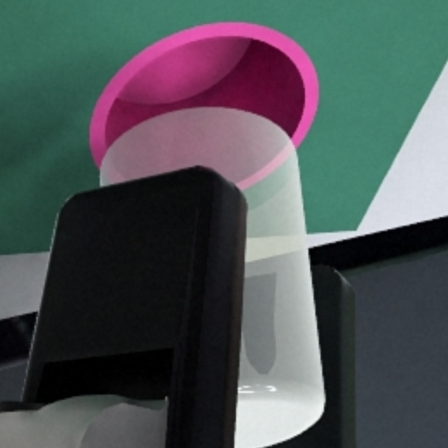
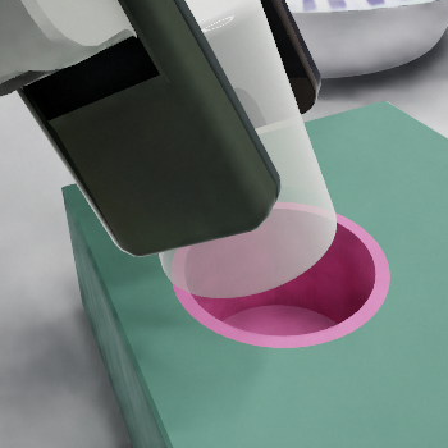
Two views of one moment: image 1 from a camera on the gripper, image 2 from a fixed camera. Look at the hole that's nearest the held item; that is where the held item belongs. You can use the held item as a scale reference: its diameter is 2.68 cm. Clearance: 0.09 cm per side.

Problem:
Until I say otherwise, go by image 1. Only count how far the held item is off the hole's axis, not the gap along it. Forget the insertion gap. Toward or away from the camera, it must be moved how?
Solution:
Toward the camera

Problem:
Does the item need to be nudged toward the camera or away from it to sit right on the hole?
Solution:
Toward it

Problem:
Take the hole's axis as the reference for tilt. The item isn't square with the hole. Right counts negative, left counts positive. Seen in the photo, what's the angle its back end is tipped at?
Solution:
12°

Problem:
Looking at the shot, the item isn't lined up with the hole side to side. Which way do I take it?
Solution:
Right

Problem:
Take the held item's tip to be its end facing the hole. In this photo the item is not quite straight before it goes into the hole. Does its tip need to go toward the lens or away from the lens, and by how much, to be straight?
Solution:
Away from the lens, 5°

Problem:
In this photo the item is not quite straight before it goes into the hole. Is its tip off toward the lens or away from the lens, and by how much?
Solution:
Toward the lens, 5°

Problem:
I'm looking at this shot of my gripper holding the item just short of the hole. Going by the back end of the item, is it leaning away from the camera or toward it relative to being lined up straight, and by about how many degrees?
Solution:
Away from the camera, 5°
